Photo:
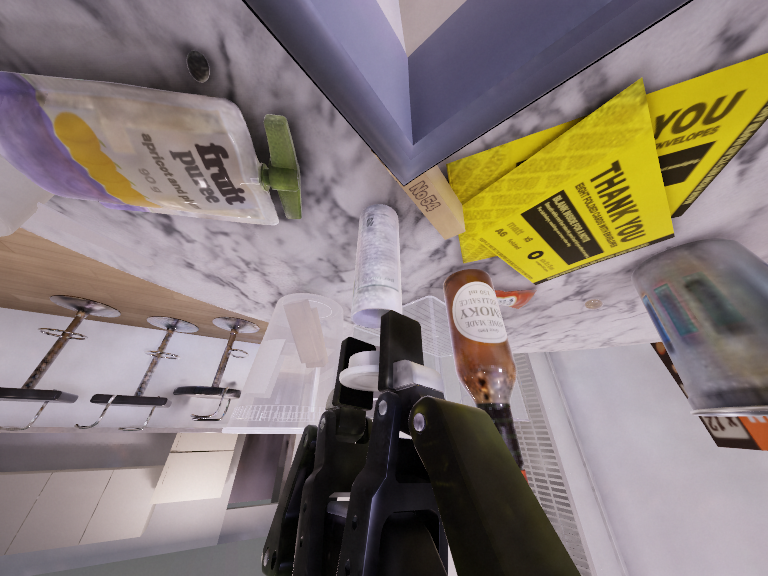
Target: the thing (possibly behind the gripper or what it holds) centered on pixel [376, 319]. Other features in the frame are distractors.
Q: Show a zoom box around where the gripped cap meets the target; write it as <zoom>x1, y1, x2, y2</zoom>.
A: <zoom>310, 290, 440, 420</zoom>
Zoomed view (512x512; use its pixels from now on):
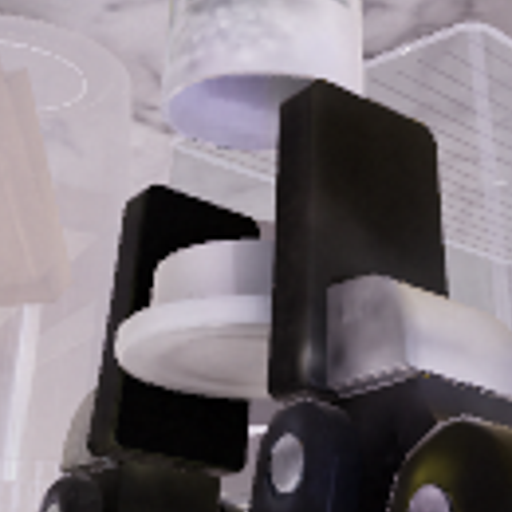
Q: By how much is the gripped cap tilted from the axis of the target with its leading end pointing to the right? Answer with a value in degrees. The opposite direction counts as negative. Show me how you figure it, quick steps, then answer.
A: Leading end at (258, 280)
10 mm back along its center line: (256, 358)
If it were straight, that would be at (256, 360)
The difference has a component of 0.5 px to the left
At about 7.93 px/mm, that's 0.5 / 7.93 = 0.1 mm
Its tail end leans asin(0.1 / 10) = 1° that way, so its leading end points to the right
Final answer: 1
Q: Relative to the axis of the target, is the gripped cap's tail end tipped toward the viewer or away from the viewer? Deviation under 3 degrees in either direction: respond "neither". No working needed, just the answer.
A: Toward
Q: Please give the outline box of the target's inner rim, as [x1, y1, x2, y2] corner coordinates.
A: [167, 72, 358, 149]
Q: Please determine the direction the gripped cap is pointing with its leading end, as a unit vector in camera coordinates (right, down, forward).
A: [0.01, -0.80, 0.61]
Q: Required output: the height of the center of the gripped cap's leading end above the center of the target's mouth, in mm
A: 23.9
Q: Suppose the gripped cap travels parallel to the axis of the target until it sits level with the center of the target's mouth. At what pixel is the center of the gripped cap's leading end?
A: (262, 113)
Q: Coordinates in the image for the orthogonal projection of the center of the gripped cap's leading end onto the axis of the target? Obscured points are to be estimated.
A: (258, 281)
